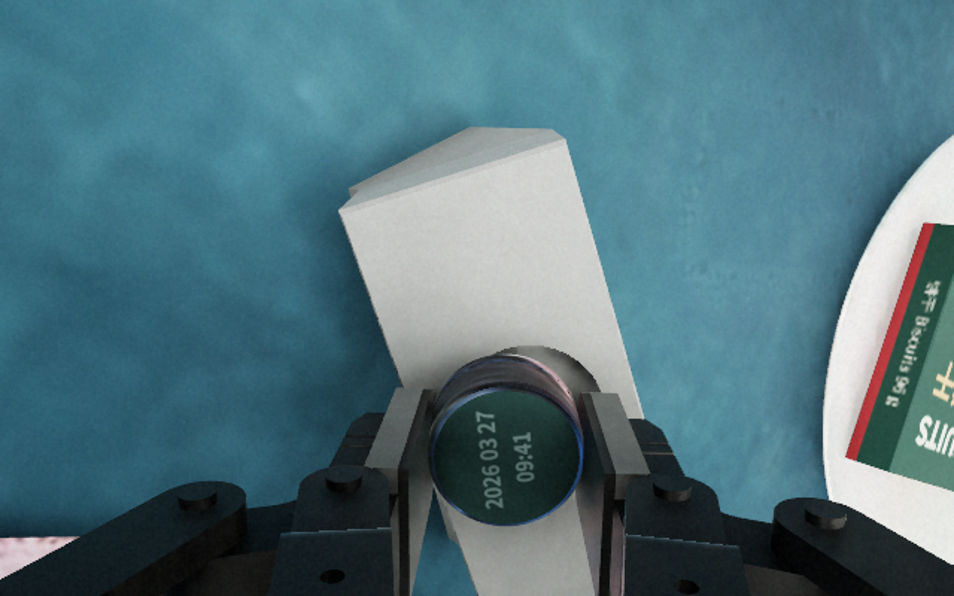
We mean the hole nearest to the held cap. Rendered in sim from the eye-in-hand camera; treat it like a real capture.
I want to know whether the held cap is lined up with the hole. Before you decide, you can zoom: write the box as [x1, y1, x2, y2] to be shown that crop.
[270, 206, 660, 596]
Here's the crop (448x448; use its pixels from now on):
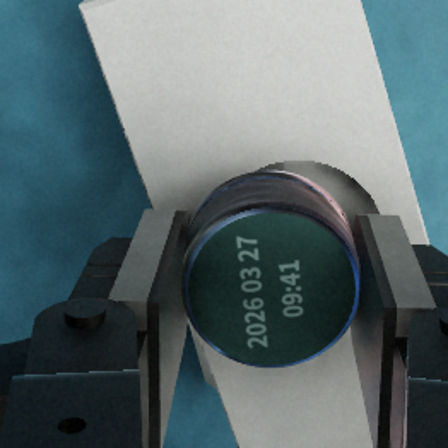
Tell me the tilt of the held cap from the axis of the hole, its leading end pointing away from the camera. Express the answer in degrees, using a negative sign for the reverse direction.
-0.4
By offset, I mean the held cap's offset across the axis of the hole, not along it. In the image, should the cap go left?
No
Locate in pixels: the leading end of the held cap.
(268, 249)
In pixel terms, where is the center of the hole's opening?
(297, 243)
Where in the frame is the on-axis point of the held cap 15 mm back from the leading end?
(271, 289)
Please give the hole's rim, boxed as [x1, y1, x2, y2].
[209, 160, 384, 323]
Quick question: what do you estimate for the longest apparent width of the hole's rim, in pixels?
175 px
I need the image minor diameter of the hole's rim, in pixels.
161 px
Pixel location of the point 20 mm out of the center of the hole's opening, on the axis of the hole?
(304, 296)
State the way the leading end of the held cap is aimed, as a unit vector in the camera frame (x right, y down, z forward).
[0.00, -0.27, 0.96]
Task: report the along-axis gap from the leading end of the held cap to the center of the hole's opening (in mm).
1.2 mm
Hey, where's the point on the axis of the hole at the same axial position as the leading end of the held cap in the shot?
(297, 246)
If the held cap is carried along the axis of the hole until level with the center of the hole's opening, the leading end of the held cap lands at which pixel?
(268, 246)
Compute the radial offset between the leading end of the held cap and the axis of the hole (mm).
4.9 mm
